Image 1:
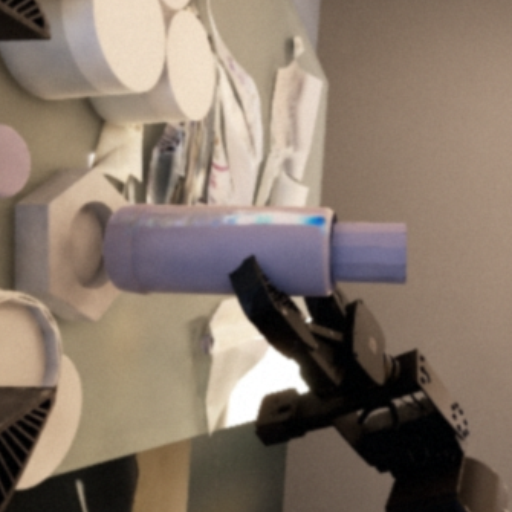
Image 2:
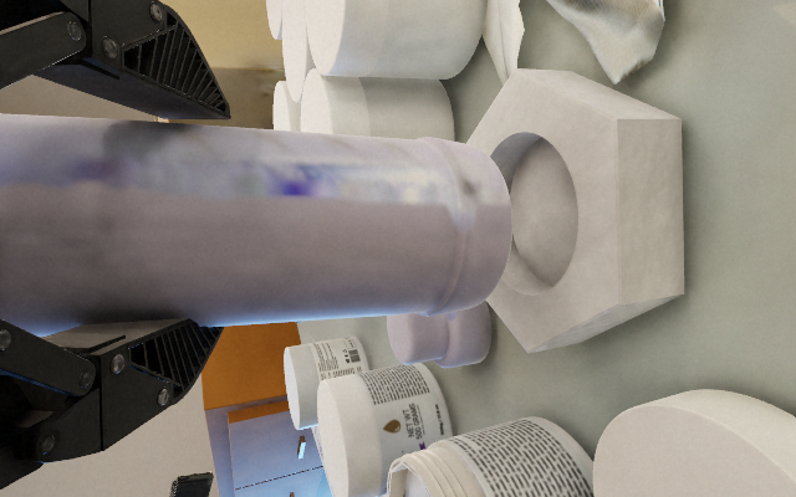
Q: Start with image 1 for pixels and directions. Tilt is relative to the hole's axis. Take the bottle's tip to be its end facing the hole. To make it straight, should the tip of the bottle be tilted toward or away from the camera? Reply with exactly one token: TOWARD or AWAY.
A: AWAY
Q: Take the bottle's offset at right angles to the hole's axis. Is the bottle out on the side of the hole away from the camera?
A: No
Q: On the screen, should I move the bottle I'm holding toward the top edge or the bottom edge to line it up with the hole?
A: top
